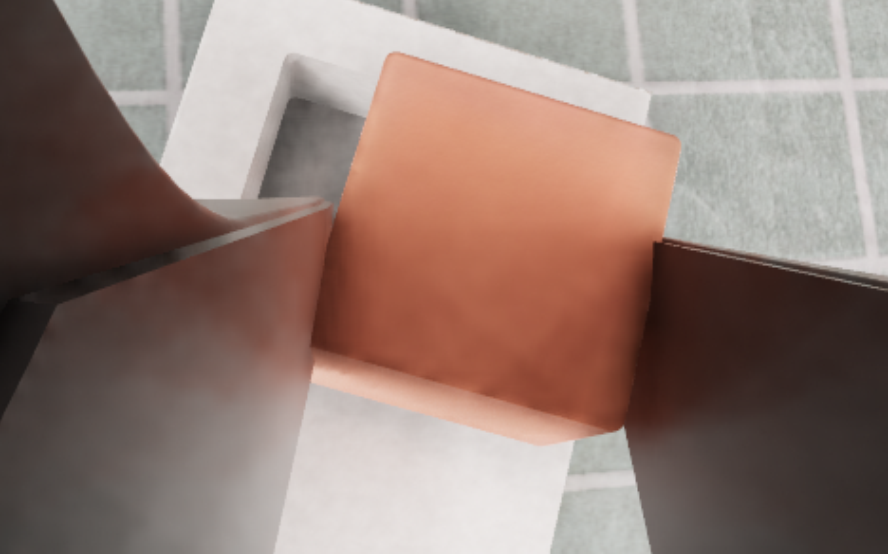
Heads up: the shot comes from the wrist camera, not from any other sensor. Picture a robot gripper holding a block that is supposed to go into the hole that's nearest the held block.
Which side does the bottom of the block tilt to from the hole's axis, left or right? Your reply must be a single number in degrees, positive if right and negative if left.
1
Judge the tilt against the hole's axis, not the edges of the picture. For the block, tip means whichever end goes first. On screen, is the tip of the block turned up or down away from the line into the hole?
down
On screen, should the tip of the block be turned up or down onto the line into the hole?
up
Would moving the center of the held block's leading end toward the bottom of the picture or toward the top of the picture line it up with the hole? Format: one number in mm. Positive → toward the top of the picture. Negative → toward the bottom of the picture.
14.4
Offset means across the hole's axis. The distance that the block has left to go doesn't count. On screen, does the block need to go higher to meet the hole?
Yes
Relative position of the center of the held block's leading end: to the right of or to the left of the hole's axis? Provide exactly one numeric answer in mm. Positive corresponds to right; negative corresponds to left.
12.0
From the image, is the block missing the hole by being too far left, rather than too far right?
No
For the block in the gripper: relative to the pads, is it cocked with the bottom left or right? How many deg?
0 deg
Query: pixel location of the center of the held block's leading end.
(456,296)
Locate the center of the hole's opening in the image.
(373,200)
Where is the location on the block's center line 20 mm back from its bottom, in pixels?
(480,266)
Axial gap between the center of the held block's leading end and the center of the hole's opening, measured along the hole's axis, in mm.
Unclear from nearly end-on: probably 0 to 10 mm. A look from the side would settle it.
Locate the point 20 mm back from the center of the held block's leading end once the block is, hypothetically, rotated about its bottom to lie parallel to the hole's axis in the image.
(483,278)
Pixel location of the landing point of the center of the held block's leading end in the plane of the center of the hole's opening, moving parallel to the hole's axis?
(454,298)
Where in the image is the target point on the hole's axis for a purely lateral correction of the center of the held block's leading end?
(375,197)
